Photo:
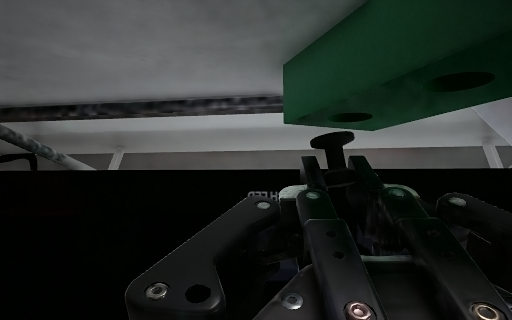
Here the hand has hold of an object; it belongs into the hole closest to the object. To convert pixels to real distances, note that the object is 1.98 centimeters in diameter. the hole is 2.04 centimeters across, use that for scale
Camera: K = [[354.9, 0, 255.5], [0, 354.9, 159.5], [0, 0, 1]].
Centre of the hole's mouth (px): (349, 117)
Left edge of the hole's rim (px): (326, 119)
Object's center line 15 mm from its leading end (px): (337, 169)
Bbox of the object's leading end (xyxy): [309, 130, 353, 142]
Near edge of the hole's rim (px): (350, 112)
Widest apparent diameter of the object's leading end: 45 px
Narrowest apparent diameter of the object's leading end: 9 px
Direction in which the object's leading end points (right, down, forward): [-0.14, -0.97, 0.17]
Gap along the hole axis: 9 mm
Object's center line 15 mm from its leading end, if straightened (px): (332, 169)
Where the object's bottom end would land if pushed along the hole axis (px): (330, 116)
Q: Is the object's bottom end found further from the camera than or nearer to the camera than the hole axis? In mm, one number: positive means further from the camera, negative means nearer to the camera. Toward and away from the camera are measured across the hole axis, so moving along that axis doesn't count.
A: -5
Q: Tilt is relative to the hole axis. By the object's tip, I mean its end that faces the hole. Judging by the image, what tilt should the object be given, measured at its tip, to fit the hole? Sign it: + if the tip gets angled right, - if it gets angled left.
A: 9°
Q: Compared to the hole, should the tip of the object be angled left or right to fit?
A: Right.
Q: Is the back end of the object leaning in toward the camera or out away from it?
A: toward
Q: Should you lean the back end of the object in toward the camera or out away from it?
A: away
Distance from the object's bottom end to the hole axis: 10 mm
